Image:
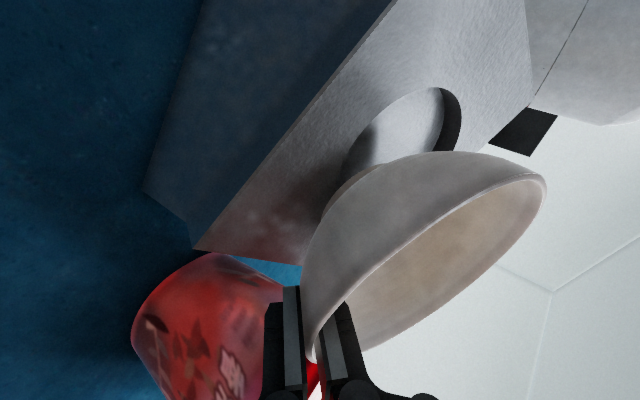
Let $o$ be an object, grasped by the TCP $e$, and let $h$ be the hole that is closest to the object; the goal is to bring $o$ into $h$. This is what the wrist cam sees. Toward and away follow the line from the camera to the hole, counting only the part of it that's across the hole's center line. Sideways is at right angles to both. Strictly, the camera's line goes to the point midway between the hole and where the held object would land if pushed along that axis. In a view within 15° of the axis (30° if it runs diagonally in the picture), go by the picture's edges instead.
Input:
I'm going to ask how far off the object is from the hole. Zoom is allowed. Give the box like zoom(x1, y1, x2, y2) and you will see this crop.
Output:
zoom(180, 20, 560, 400)
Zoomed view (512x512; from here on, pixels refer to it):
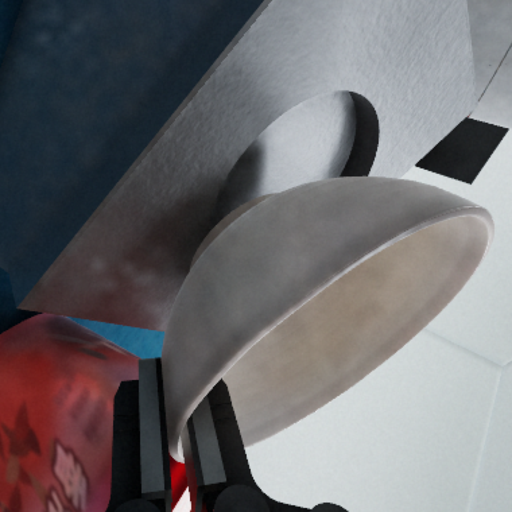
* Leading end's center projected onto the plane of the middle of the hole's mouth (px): [244, 244]
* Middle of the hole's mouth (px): [297, 193]
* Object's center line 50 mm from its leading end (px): [332, 351]
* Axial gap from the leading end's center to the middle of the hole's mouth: 3.5 mm
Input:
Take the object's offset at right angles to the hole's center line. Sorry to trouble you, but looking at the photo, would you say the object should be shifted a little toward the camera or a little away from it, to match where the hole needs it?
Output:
toward
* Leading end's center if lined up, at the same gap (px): [303, 198]
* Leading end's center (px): [249, 249]
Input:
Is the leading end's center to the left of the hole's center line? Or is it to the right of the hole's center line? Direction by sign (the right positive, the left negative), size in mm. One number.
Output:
-28.9
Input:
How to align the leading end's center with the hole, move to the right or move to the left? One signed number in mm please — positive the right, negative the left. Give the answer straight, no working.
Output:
28.9
